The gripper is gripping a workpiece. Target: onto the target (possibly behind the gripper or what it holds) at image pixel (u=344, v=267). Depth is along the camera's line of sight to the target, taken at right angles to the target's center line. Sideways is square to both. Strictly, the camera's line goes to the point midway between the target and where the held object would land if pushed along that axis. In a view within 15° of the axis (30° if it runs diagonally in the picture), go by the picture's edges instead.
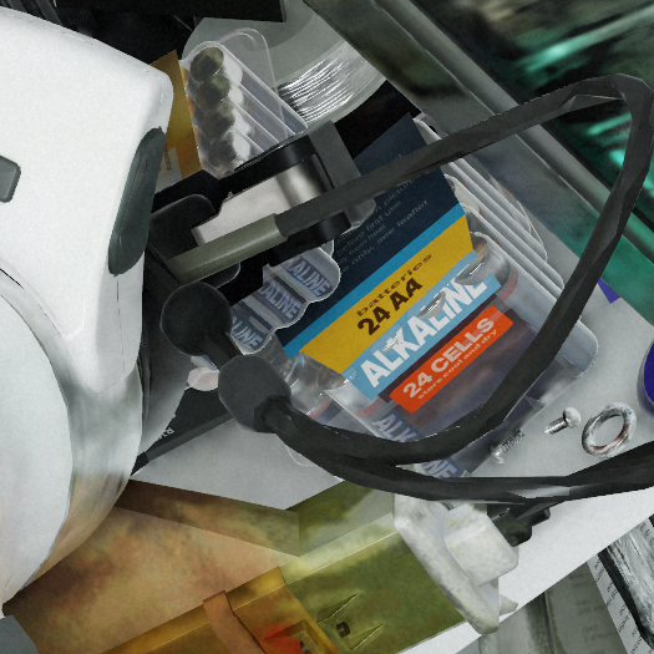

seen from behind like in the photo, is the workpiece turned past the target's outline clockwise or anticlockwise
clockwise
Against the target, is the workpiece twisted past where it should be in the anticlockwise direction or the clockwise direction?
clockwise
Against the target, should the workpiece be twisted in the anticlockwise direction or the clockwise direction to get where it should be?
anticlockwise
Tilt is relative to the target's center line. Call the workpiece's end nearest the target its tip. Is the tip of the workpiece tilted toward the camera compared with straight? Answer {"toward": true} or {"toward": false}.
{"toward": false}
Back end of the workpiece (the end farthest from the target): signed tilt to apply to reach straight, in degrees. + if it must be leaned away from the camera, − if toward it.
11°
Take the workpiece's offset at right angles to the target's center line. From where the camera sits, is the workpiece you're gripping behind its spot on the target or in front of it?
Behind
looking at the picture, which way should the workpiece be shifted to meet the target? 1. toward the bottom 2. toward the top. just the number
2
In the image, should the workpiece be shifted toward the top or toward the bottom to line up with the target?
Toward the top
